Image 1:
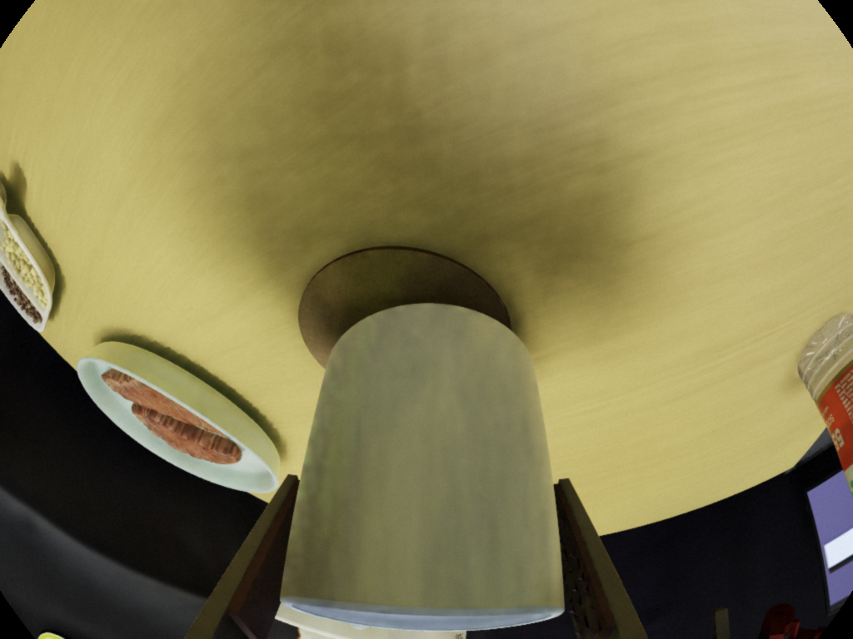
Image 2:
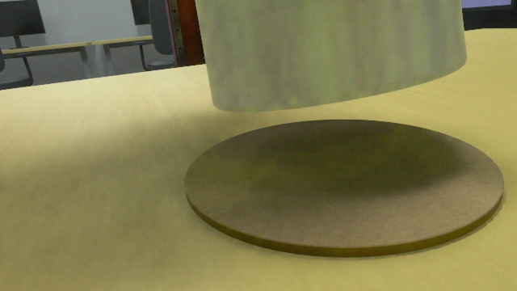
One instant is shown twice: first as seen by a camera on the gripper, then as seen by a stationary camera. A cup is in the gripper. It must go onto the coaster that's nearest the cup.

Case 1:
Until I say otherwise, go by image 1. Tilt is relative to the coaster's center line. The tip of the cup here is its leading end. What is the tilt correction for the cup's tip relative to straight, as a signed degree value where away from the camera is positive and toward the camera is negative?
-7.3°

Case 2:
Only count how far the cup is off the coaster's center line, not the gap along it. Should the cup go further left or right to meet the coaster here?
left

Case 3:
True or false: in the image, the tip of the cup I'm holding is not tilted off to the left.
False

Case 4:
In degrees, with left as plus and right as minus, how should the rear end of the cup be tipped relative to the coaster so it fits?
+2.5°
